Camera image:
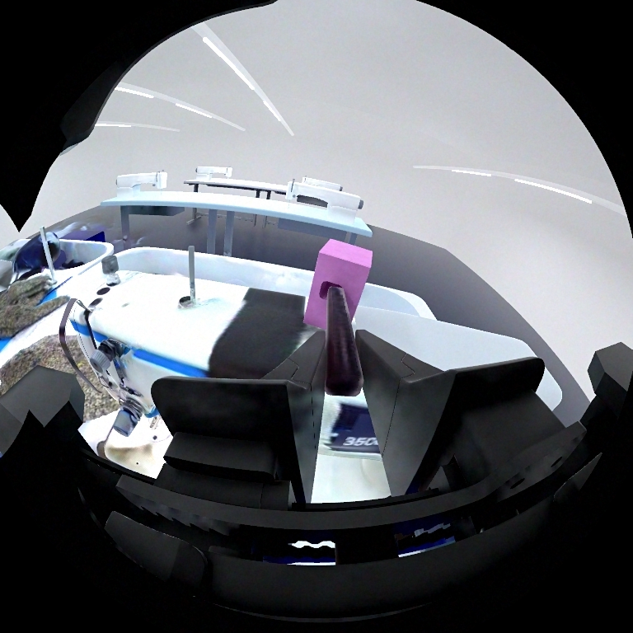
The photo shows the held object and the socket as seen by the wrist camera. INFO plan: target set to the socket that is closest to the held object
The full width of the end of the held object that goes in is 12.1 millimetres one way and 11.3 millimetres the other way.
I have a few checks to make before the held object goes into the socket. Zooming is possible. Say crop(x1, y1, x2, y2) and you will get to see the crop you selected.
crop(280, 250, 380, 350)
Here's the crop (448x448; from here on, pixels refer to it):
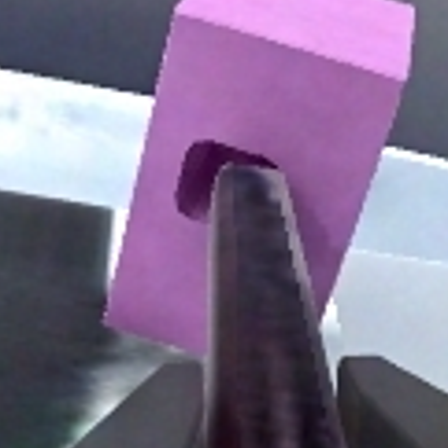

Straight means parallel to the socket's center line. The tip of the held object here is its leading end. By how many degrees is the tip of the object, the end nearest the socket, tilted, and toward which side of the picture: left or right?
11° to the left

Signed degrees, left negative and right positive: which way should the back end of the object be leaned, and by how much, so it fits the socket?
-11°

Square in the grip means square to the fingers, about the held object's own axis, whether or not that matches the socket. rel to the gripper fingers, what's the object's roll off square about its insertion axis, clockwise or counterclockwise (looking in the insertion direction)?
clockwise

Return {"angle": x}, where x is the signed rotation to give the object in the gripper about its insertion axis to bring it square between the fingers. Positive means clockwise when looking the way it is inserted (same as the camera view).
{"angle": -8}

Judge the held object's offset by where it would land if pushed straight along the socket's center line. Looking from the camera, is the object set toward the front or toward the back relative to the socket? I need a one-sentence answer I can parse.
It is set toward the front.

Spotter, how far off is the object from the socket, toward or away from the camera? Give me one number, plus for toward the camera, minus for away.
+2 mm

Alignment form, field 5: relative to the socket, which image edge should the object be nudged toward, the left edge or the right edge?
Left edge

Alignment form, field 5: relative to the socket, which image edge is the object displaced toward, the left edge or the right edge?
Right edge

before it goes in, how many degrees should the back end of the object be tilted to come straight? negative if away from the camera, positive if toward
-5°

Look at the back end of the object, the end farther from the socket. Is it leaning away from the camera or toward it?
Toward it

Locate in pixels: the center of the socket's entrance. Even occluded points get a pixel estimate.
(226, 188)

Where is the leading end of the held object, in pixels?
(247, 193)

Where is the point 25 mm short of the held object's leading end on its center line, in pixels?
(255, 272)

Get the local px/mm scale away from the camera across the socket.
5.6

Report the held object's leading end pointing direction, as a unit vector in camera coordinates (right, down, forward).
[0.03, -0.51, 0.86]

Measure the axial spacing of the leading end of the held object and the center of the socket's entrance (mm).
3

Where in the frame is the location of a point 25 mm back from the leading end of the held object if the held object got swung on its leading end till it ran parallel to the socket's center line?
(214, 271)

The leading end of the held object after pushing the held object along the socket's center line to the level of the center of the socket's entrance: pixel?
(250, 185)
